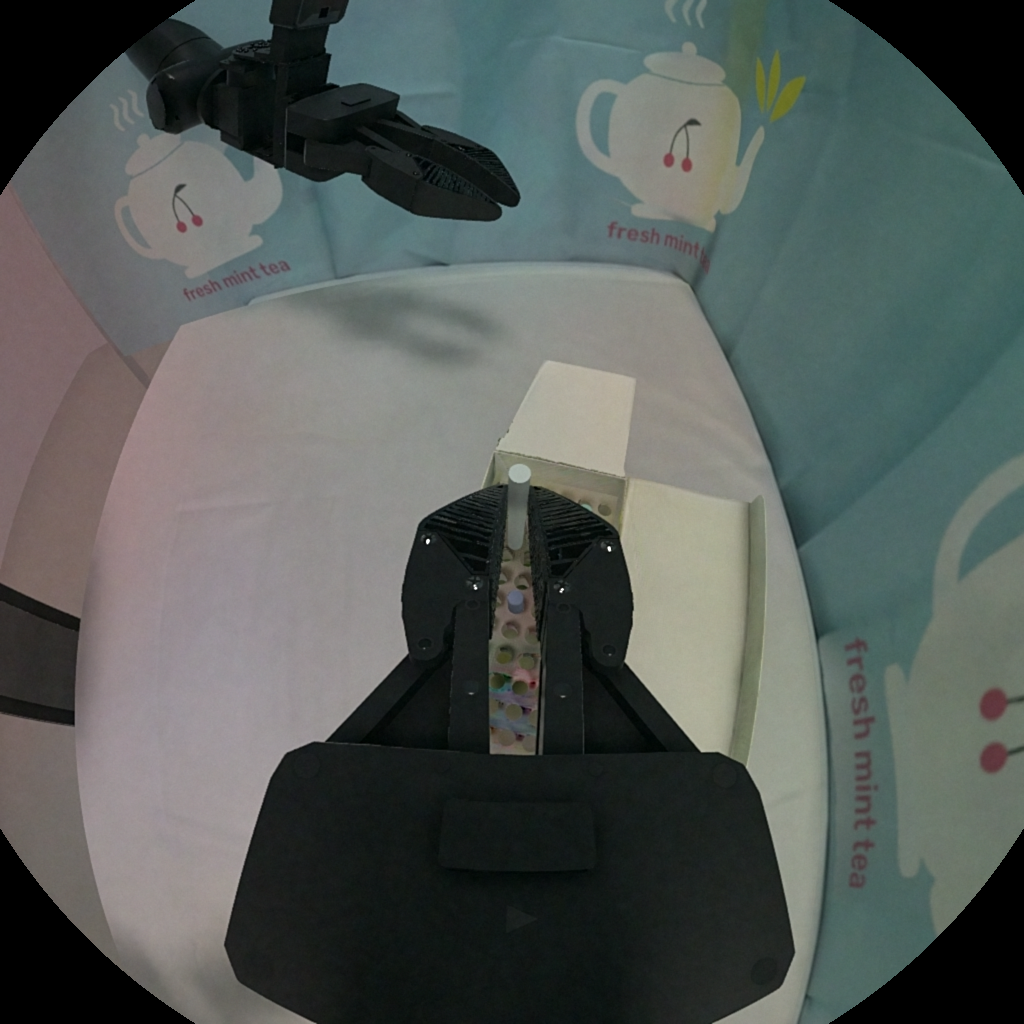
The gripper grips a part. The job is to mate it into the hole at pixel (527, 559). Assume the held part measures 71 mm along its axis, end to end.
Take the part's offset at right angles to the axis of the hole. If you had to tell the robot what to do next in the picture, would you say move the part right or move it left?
I'd say move it right.

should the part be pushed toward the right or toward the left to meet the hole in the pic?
toward the right

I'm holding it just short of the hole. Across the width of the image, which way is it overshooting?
To the left.

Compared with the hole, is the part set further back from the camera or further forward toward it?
Further back

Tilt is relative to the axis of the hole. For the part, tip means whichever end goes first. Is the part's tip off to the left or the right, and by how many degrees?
The left, 2°

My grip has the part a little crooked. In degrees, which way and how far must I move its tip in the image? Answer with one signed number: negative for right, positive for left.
-2°

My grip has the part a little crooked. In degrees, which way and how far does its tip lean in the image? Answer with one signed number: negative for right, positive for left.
2°
